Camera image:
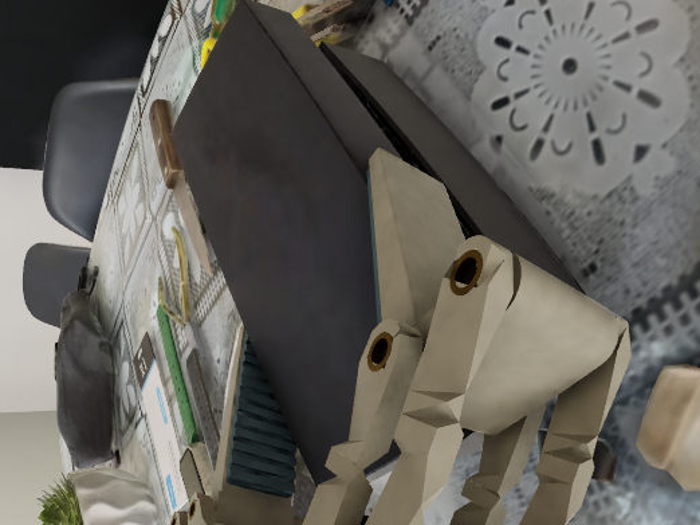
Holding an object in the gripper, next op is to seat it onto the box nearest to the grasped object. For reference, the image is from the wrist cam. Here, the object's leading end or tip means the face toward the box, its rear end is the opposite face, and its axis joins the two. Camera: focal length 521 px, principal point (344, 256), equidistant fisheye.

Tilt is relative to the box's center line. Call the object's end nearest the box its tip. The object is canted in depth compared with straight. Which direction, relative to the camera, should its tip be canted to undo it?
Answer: Toward the camera
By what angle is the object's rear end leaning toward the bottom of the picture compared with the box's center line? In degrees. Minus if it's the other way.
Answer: 1
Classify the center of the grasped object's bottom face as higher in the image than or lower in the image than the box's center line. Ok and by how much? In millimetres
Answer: higher, 0.4 mm
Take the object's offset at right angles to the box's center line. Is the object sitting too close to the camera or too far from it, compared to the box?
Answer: Too far
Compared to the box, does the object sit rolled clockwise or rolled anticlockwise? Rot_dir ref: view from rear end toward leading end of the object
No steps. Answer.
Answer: clockwise
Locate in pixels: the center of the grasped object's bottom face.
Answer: (328, 218)
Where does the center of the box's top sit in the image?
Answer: (366, 223)
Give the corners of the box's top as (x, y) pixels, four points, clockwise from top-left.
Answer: (322, 37), (571, 350), (421, 475), (260, 160)
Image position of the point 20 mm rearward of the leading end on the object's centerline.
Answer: (276, 215)
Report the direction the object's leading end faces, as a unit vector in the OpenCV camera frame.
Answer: [0.72, 0.00, 0.69]
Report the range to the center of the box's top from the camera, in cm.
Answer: 16.7 cm
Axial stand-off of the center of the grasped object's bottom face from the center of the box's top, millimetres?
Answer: 11.6 mm
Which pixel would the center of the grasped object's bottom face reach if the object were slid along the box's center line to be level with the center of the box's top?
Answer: (357, 221)
